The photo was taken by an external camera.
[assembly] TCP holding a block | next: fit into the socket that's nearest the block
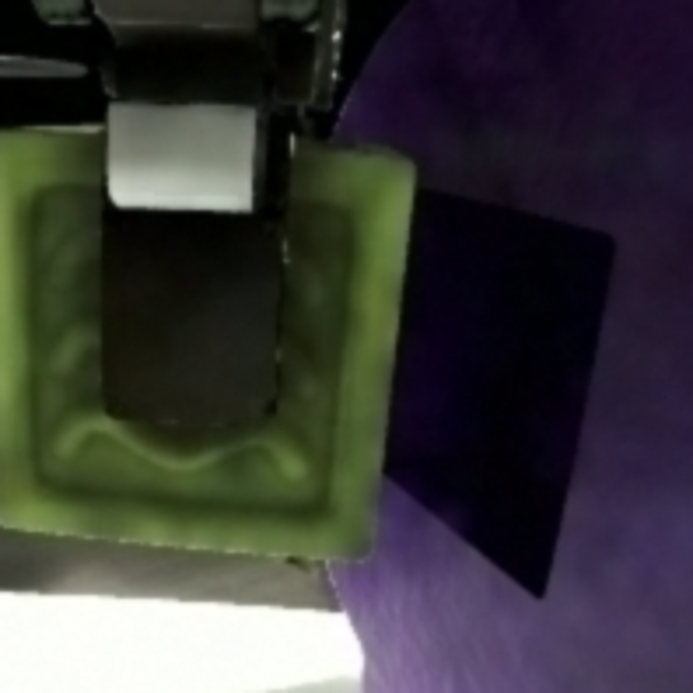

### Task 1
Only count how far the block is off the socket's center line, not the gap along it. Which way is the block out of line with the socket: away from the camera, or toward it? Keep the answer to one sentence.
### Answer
It is out of line away from the camera.

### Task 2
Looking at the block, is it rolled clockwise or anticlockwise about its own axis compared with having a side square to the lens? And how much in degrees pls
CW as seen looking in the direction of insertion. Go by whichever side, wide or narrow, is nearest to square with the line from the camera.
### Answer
Clockwise, 13°

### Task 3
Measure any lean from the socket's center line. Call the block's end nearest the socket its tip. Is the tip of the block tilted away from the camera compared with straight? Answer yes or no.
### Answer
no

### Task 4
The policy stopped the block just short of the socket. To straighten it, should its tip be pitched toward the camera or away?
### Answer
Its tip should be pitched away from the camera.

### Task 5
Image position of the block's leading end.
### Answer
(384, 326)

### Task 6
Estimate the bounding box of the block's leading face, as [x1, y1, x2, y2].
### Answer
[363, 147, 419, 567]

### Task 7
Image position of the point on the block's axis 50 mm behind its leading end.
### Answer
(69, 300)

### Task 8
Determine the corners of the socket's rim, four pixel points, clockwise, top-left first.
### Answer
(411, 184), (617, 235), (543, 604), (374, 465)

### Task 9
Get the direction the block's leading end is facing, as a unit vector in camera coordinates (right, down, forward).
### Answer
[0.99, 0.08, 0.14]

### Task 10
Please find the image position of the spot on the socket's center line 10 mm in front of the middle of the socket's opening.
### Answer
(418, 375)

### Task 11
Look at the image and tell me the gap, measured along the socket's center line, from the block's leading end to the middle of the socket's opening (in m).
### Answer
0.0148 m

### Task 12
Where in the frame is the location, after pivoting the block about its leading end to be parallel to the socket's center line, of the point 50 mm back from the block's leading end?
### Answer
(55, 329)

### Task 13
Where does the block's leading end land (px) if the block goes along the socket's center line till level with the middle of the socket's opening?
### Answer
(463, 327)
